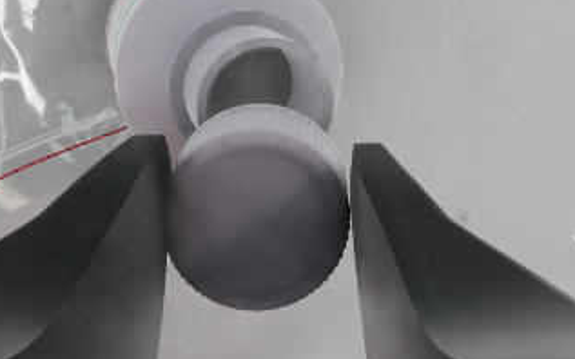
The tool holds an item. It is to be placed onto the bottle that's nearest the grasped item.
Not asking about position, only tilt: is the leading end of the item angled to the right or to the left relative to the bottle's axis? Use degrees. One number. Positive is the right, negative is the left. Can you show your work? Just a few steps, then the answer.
Leading end at (259, 188)
20 mm back along its center line: (255, 223)
If it were straight, that would be at (285, 224)
The difference has a component of 29.4 px to the left
At about 6.9 px/mm, that's 29.4 / 6.9 = 4.3 mm
Its tail end leans asin(4.3 / 20) = 12° that way, so its leading end points to the right
So: 12
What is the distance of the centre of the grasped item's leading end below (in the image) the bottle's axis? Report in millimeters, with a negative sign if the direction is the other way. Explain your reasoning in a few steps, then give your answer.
Leading end at (259, 188), bottle at (266, 106)
Gap along the axis ≈ 3.2 mm
Pushed straight on, it lands at (256, 184)
Its miss has a component of 76.7 px toward the bottom of the picture
Scale that way ≈ 5.96 px/mm
Offset = 76.7 / 5.96 = 12.9 mm
So: 12.9
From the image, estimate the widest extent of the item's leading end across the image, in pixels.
174
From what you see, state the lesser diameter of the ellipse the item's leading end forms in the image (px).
167
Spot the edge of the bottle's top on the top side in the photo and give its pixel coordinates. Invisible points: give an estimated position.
(265, 36)
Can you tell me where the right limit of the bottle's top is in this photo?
(334, 103)
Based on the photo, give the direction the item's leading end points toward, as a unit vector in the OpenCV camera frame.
[-0.01, -0.17, 0.99]
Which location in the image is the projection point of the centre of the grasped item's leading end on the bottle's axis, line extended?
(270, 110)
